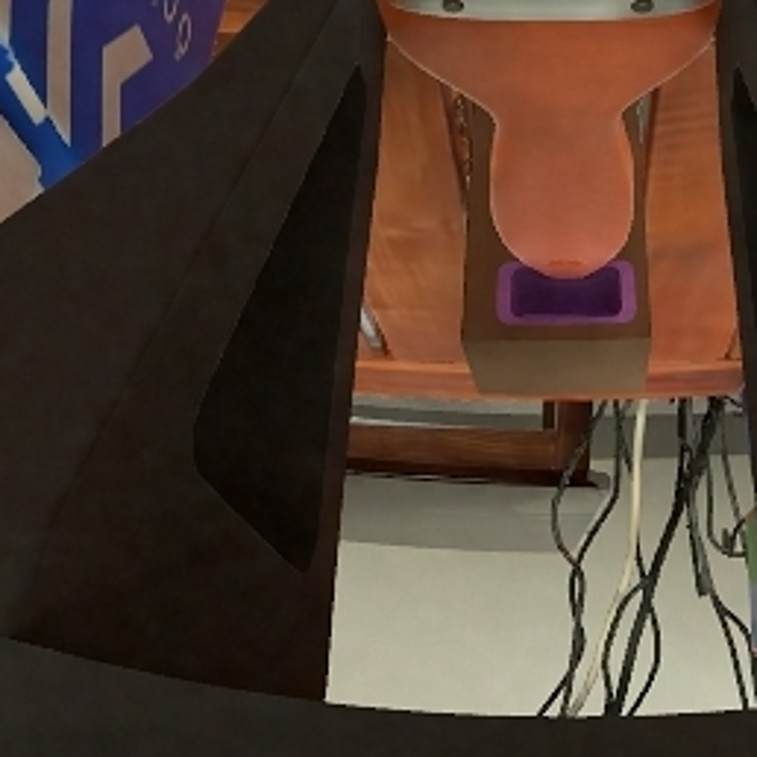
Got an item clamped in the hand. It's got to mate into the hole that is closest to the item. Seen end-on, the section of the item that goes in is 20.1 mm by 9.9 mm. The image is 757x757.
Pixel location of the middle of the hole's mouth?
[566, 292]
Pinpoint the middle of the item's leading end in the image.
[567, 261]
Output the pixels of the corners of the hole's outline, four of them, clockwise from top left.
[511, 267], [620, 266], [622, 316], [510, 318]
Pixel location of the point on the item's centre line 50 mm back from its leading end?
[561, 181]
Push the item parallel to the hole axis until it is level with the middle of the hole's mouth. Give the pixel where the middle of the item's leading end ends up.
[567, 272]
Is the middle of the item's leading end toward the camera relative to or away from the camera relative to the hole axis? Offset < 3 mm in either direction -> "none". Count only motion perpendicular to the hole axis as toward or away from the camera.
Away
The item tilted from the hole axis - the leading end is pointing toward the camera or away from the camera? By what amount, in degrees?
Away, 9°
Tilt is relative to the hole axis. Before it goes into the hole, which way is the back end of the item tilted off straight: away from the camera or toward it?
The back end is tilted 9° toward the camera.
